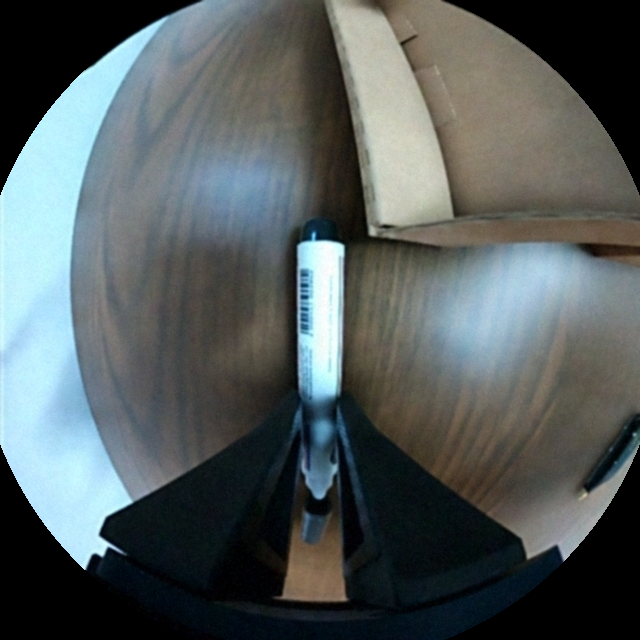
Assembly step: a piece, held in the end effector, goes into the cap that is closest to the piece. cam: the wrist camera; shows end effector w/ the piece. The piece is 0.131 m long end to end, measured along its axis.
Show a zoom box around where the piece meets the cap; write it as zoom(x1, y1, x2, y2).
zoom(270, 450, 370, 550)
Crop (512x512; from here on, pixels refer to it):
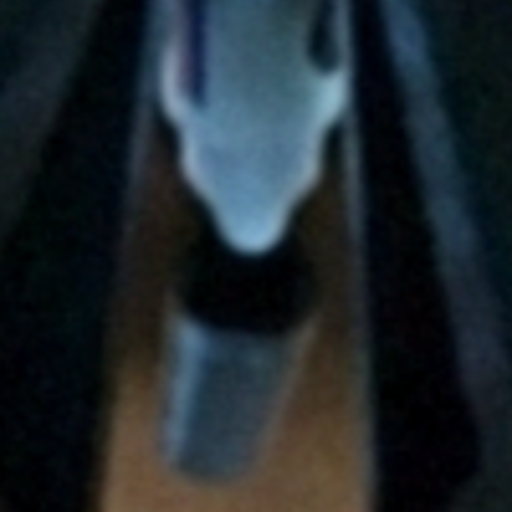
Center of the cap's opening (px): (246, 284)
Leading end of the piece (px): (251, 265)
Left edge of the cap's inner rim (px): (181, 272)
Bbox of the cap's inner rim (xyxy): [181, 237, 312, 334]
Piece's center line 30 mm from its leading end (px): (252, 73)
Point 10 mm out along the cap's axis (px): (258, 230)
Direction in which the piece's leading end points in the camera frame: [-0.01, 0.99, 0.16]
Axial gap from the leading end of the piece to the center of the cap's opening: 0.001 m
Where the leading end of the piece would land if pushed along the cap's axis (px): (249, 273)
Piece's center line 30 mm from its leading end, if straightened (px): (289, 79)
